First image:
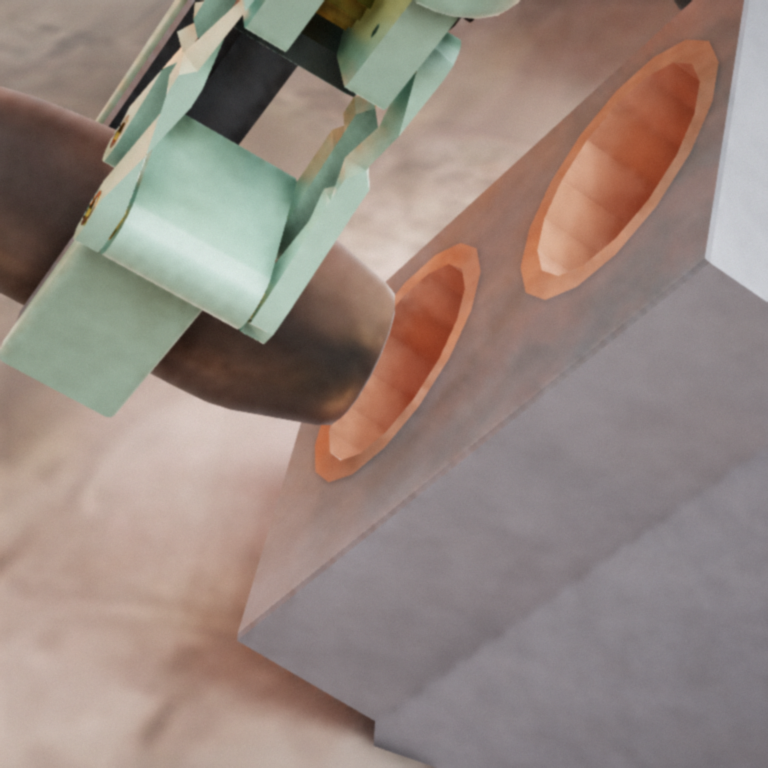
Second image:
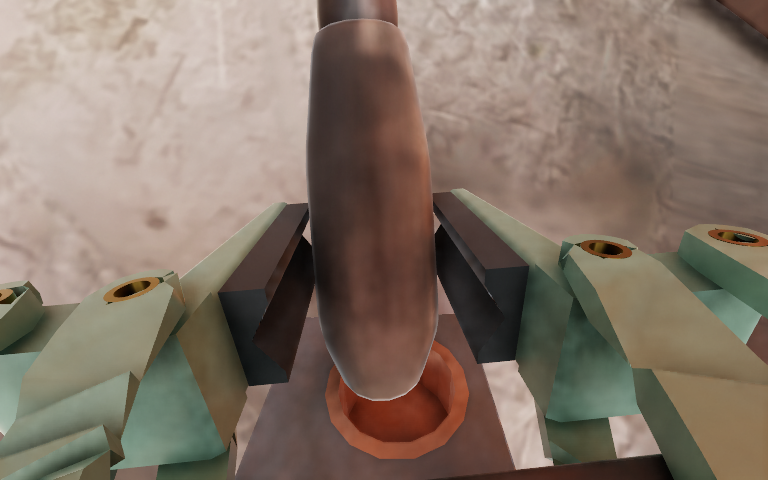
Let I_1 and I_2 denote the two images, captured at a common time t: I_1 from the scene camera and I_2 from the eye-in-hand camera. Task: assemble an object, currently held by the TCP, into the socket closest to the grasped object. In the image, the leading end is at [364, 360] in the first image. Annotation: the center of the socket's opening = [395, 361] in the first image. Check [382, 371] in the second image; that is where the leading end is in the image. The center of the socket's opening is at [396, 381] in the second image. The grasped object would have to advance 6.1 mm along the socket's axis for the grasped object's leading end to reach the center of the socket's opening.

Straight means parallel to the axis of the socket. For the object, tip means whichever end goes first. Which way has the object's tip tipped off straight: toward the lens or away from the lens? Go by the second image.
Toward the lens, by 9°.
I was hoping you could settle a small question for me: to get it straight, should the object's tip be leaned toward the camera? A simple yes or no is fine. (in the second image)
No
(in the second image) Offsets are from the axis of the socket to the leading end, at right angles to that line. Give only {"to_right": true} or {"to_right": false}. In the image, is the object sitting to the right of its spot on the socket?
{"to_right": false}
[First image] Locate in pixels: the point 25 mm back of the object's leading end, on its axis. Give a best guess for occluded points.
[242, 301]
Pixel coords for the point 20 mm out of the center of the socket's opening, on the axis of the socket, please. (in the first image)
[307, 304]
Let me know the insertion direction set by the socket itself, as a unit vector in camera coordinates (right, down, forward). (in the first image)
[0.80, 0.51, 0.30]
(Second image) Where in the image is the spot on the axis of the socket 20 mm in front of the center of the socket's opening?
[394, 342]
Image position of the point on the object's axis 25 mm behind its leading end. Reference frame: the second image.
[378, 310]
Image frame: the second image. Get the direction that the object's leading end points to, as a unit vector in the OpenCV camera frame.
[0.06, 0.94, 0.33]
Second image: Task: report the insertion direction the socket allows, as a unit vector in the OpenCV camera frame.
[0.05, 0.88, 0.47]
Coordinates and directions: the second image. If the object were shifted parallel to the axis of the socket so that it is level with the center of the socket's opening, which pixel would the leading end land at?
[383, 382]
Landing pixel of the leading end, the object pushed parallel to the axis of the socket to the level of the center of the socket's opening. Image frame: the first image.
[391, 377]
